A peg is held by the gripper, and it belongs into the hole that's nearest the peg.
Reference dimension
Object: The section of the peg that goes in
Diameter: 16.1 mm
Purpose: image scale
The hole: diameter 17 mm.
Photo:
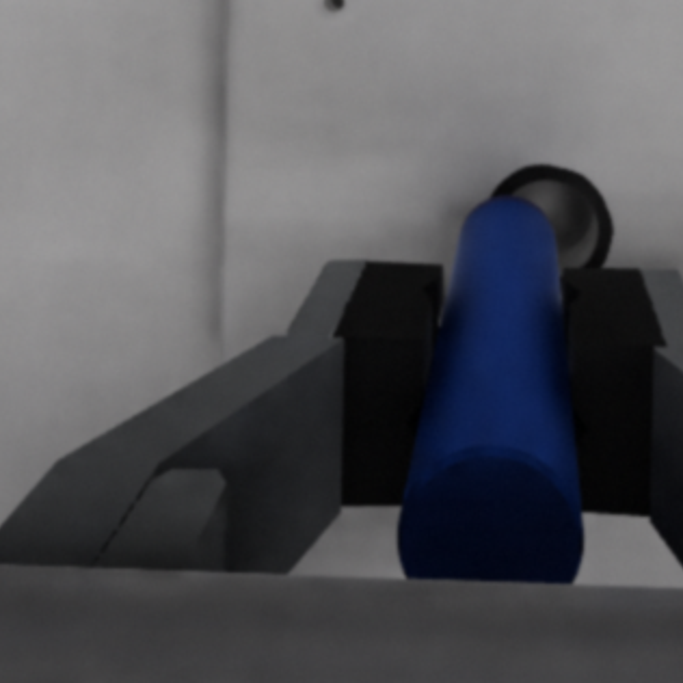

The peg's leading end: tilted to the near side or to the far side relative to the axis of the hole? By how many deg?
far side, 1°

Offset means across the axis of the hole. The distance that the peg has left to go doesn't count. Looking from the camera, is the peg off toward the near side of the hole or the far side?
Far side

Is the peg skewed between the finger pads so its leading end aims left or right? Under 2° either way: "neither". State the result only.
neither

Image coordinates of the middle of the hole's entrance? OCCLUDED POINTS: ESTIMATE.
(547, 230)

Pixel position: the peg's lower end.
(507, 242)

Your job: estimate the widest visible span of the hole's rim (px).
103 px

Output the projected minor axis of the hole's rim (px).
100 px

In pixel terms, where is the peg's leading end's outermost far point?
(507, 290)

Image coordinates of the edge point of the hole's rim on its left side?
(496, 230)

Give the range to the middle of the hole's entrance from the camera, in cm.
11.6 cm

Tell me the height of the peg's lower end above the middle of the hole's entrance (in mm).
2 mm

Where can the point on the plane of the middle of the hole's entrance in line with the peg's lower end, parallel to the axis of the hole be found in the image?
(507, 237)

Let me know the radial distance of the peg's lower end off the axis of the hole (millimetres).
7 mm
